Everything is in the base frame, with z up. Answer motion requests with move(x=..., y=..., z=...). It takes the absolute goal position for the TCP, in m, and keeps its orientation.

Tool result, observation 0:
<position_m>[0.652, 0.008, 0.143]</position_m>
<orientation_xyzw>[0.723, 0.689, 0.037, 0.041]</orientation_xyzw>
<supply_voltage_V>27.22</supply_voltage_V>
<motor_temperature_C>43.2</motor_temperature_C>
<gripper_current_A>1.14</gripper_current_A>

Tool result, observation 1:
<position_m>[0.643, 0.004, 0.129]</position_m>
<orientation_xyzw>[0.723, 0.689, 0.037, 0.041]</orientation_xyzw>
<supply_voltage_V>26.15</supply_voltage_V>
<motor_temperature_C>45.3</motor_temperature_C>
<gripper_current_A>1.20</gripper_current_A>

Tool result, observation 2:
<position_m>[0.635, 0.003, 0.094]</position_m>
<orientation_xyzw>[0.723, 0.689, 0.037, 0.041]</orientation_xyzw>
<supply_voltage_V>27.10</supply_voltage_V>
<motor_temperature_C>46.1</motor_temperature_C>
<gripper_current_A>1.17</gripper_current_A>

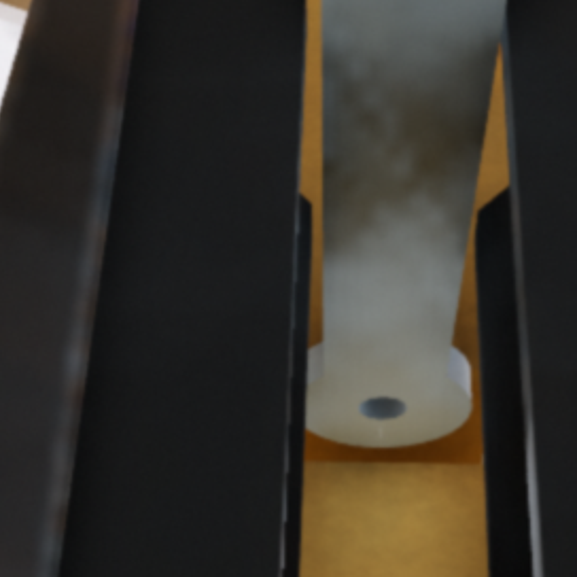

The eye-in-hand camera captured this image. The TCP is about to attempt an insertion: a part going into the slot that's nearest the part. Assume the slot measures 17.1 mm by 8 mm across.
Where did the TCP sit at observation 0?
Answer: [0.652, 0.008, 0.143]
